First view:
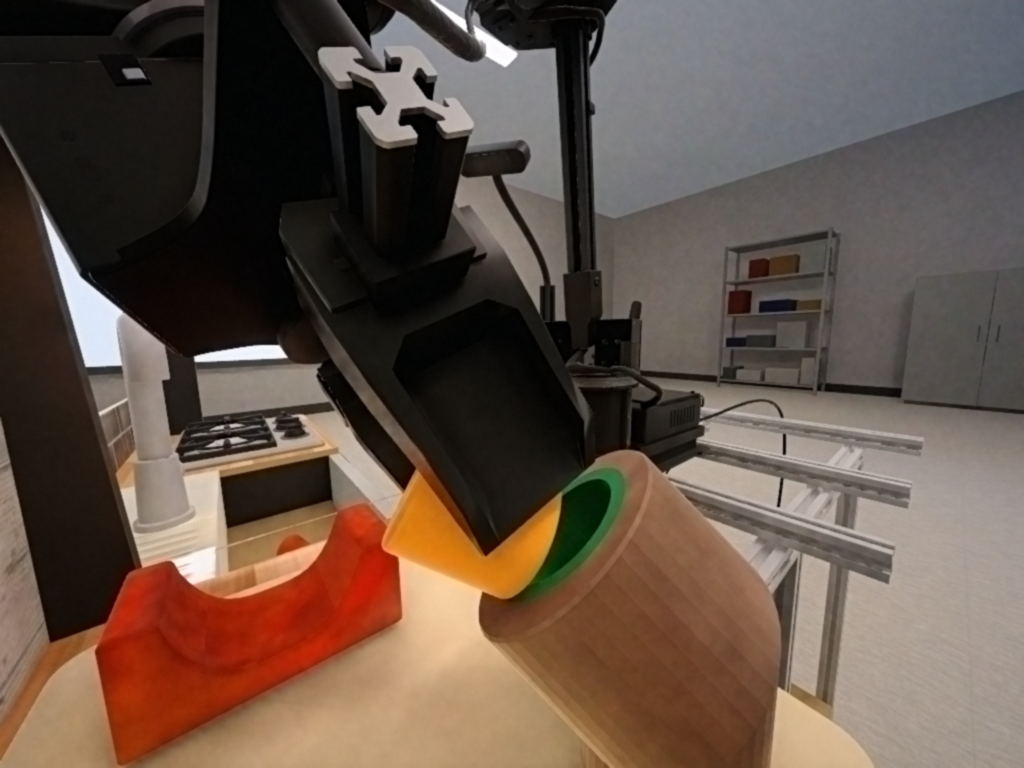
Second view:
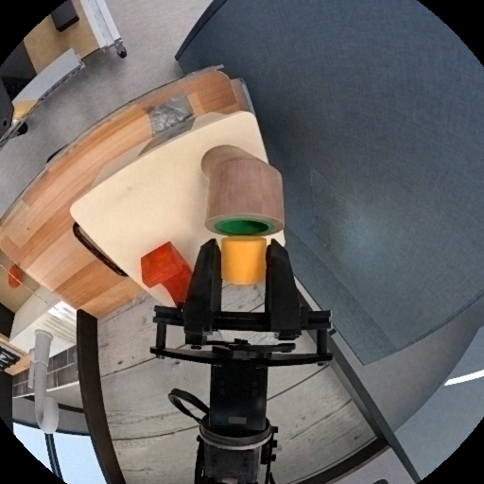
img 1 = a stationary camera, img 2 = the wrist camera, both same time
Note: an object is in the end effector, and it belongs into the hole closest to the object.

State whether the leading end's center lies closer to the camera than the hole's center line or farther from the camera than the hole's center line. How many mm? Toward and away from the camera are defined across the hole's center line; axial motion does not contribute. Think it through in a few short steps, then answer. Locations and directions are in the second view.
The second view: leading end at [243, 237], hole at [244, 228]
The first view: leading end at [527, 530], hole at [558, 528]
Let g be the gap along the axis, d the offset away from the second view's camera, and s the offset to the right in the second view
s ≈ -0.3 mm
In the second view it looks 5.9 mm out along the axis: 0.96 g + 0.29 d = 5.9
In the first view it looks -4.7 mm across the axis (right is positive): -0.97 d + 0.26 s = -4.7
Solving: g = 4.7 mm, d = 4.8 mm
Final answer: Farther, 4.8 mm
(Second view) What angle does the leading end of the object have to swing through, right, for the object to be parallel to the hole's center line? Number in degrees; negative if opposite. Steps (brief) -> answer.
Leading end at [243, 237]
20 mm back along its center line: [243, 270]
If it were straight, that would be at [243, 271]
The difference has a component of 0.6 px right
At about 1.68 px/mm, that's 0.6 / 1.68 = 0.4 mm
Its tail end leans asin(0.4 / 20) = 1° that way, so its leading end points left
Final answer: 1
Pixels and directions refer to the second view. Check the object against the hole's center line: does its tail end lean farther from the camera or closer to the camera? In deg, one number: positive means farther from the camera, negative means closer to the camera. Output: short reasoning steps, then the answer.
If it were straight, the object would be seen about 76° from end-on
It's seen about 97° from end-on
Its tail end leans 97 - 76 = 21° farther from the camera, so its leading end points closer to the camera
Final answer: 21
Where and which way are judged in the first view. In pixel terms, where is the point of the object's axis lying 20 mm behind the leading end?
[437, 489]
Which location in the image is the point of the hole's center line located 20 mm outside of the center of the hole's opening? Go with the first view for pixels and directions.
[491, 458]
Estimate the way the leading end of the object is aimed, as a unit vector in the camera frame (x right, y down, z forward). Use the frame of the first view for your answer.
[0.87, 0.46, 0.16]
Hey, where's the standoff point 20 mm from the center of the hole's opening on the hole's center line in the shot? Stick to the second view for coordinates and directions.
[243, 262]
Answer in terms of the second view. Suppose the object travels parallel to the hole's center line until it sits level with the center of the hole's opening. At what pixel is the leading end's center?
[243, 230]
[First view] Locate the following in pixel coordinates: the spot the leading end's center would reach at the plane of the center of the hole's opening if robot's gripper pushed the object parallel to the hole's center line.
[544, 547]
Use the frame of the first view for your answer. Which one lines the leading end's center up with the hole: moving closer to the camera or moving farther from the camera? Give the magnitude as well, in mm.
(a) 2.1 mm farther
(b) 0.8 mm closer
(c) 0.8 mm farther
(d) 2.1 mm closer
c
